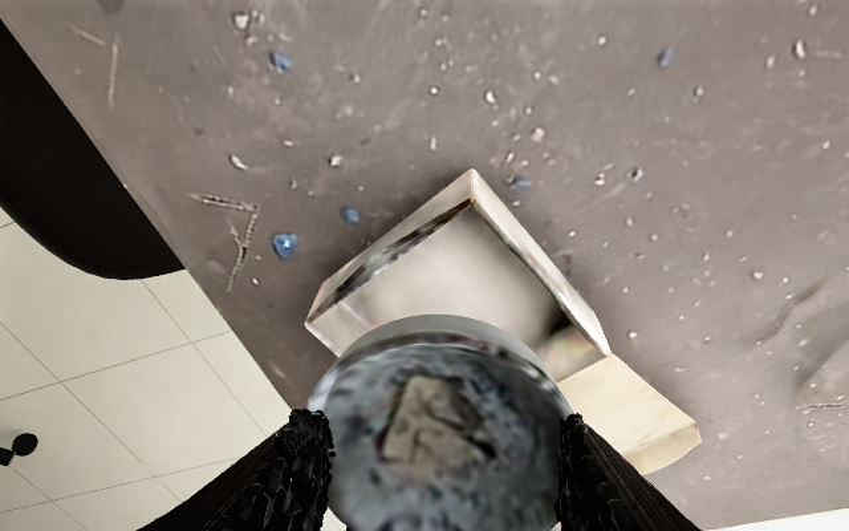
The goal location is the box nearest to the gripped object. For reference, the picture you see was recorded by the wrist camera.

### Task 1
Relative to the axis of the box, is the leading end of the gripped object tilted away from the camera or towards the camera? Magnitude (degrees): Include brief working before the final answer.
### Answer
Leading end at (440, 418)
10 mm back along its center line: (438, 449)
If it were straight, that would be at (438, 459)
The difference has a component of 8.2 px towards the camera
At about 3.44 px/mm, that's 8.2 / 3.44 = 2.4 mm
Its back end leans asin(2.4 / 10) = 14° that way, so its leading end points away from the camera
Answer: 14° away
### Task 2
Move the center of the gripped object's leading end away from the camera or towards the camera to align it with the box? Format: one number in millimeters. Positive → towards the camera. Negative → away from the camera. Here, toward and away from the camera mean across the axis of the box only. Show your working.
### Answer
Leading end at (440, 418), box at (457, 341)
Gap along the axis ≈ 20.4 mm
Pushed straight in, it lands at (444, 352)
Its miss has a component of 11.5 px away from the camera
Scale that way ≈ 3.2 px/mm
Offset = 11.5 / 3.2 = 3.6 mm
Answer: +3.6
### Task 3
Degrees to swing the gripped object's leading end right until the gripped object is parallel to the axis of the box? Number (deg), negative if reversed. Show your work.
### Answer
Leading end at (440, 418)
10 mm back along its center line: (438, 449)
If it were straight, that would be at (438, 459)
The difference has a component of 0.1 px right
At about 5.27 px/mm, that's 0.1 / 5.27 = 0.0 mm
Its back end leans asin(0.0 / 10) = 0° that way
Answer: 0
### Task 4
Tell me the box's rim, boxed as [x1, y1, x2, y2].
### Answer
[306, 203, 608, 442]
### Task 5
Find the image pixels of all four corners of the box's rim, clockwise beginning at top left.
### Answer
(306, 324), (472, 203), (608, 358), (445, 442)
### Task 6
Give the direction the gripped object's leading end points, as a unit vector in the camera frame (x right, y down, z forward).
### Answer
[0.07, -0.31, 0.95]
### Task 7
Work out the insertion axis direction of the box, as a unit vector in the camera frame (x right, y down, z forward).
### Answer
[0.07, -0.53, 0.85]
